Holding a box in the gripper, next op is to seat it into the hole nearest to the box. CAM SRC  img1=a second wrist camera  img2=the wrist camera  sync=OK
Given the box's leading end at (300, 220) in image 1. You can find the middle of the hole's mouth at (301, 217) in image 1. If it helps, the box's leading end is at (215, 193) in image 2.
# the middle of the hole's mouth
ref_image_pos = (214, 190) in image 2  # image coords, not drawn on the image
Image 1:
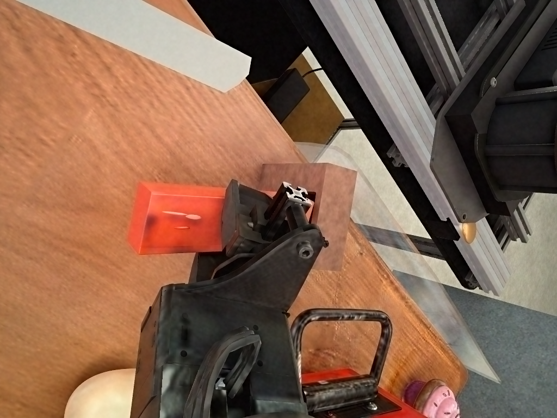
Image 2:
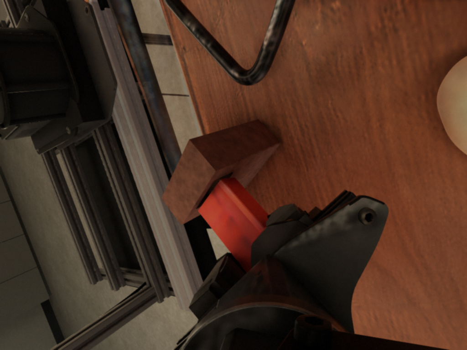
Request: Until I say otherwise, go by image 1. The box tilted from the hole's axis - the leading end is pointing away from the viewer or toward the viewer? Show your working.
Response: Leading end at (300, 220)
50 mm back along its center line: (225, 217)
If it were straight, that would be at (221, 207)
The difference has a component of 5.0 px toward the viewer
At about 0.98 px/mm, that's 5.0 / 0.98 = 5.1 mm
Its rear end leans asin(5.1 / 50) = 6° that way, so its leading end points away from the viewer
Answer: away
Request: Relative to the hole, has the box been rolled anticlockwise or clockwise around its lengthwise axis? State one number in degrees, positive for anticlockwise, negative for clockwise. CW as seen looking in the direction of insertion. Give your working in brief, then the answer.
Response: Across its leading end, its midline runs from (293, 243) to (307, 197)
Matched to the hole, that would run from (297, 245) to (302, 196)
So it's rolled about 16° clockwise
Answer: -16
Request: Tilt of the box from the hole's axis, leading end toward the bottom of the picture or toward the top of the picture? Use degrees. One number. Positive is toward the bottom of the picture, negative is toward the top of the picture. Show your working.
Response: Leading end at (300, 220)
50 mm back along its center line: (225, 217)
If it were straight, that would be at (221, 207)
The difference has a component of 8.9 px toward the bottom of the picture
At about 2.07 px/mm, that's 8.9 / 2.07 = 4.3 mm
Its rear end leans asin(4.3 / 50) = 5° that way, so its leading end points toward the top of the picture
Answer: -5
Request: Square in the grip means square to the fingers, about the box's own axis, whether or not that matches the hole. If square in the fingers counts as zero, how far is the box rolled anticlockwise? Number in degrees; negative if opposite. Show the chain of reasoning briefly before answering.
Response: Across its leading end, its midline runs from (293, 243) to (307, 197)
Square in the fingers, that would run from (288, 238) to (312, 201)
So it's rolled about 20° anticlockwise
Answer: 20
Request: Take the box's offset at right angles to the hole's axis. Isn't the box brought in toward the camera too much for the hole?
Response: Yes
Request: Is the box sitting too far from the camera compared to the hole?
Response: No
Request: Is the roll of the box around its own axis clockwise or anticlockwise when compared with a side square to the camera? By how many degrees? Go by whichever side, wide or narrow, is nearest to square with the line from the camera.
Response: 21° clockwise
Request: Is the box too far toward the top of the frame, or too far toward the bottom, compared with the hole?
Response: Too far toward the bottom
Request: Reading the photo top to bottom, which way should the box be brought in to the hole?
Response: Toward the top
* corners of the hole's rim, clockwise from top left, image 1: (296, 190), (316, 191), (307, 247), (288, 242)
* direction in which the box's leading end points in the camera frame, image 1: [0.75, 0.05, 0.66]
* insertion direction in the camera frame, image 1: [0.80, 0.15, 0.58]
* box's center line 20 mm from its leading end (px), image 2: (235, 218)
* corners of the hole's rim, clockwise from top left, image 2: (214, 180), (234, 171), (214, 199), (195, 209)
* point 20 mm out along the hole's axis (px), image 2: (234, 215)
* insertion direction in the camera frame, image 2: [-0.63, -0.73, 0.27]
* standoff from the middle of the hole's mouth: 2.6 mm
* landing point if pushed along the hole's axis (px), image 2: (213, 190)
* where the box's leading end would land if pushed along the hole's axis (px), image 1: (303, 221)
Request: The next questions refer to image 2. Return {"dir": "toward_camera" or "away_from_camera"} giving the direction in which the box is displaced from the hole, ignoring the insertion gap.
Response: {"dir": "toward_camera"}
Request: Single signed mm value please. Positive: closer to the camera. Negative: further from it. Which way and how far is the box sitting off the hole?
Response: 2.6
